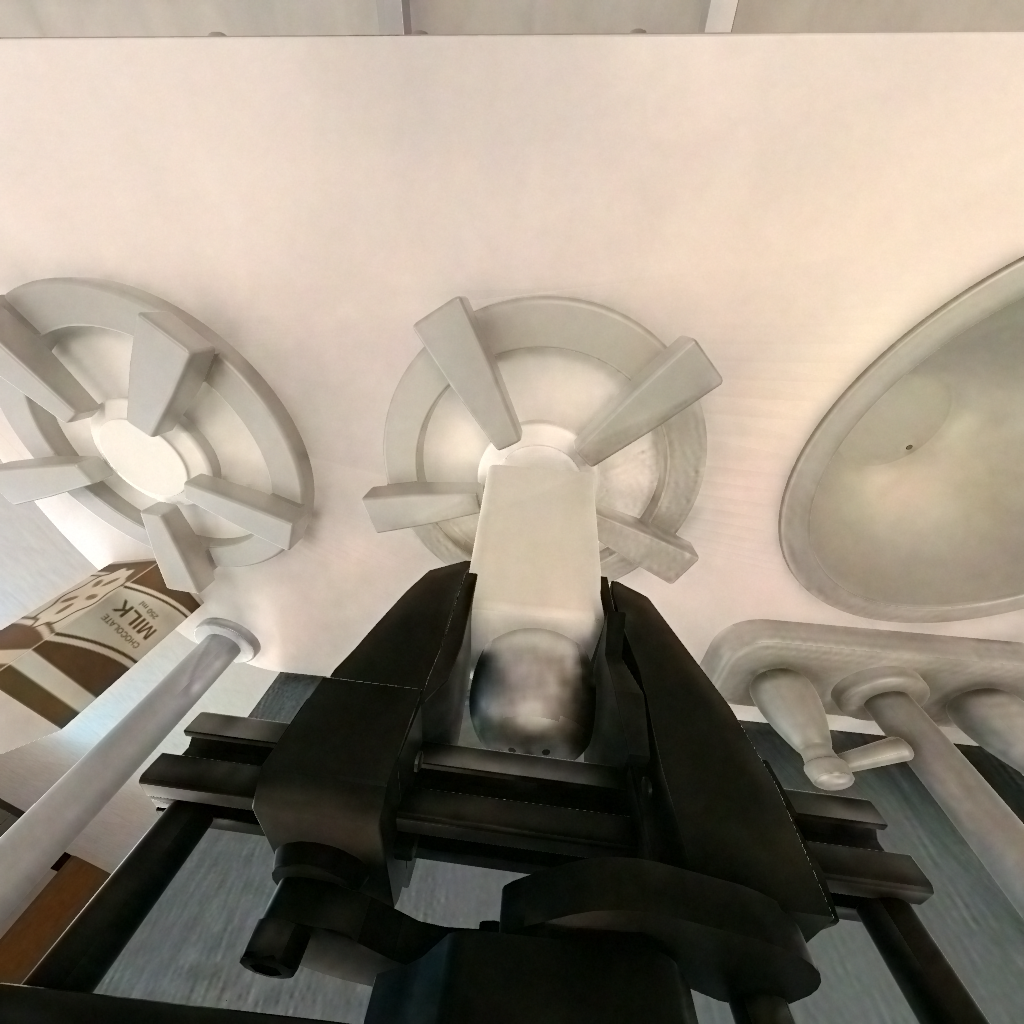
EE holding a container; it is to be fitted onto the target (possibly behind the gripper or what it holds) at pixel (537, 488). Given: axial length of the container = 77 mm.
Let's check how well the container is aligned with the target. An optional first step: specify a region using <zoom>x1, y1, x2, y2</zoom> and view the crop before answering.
<zoom>240, 290, 740, 790</zoom>
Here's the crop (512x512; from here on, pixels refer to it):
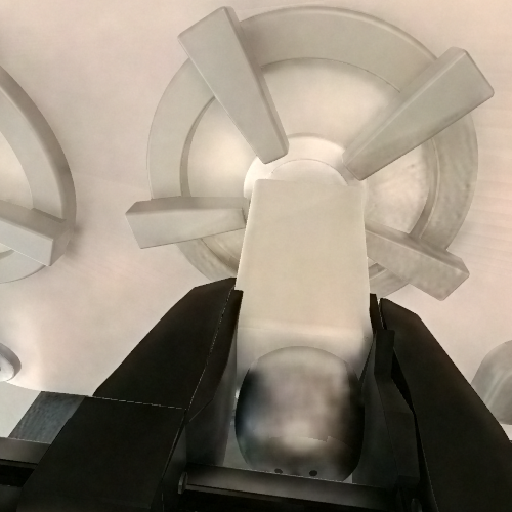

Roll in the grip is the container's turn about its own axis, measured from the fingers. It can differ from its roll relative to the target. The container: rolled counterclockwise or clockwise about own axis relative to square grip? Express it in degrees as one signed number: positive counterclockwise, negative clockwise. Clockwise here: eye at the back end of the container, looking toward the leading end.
1

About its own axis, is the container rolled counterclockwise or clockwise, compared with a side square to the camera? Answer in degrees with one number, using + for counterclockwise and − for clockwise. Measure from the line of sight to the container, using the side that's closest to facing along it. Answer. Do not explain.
-3

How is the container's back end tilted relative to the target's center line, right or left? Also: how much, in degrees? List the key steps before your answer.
Leading end at (303, 226)
50 mm back along its center line: (296, 348)
If it were straight, that would be at (296, 339)
The difference has a component of 1.0 px right
At about 4.31 px/mm, that's 1.0 / 4.31 = 0.2 mm
Its back end leans asin(0.2 / 50) = 0° that way
=> 0°

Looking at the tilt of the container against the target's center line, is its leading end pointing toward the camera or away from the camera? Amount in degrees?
toward, 4°
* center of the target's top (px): (304, 203)
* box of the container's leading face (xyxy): [253, 177, 362, 267]
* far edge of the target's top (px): (302, 241)

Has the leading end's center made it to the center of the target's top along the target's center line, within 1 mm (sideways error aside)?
no
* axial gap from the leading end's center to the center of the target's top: 18.2 mm
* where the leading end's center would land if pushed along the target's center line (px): (304, 201)
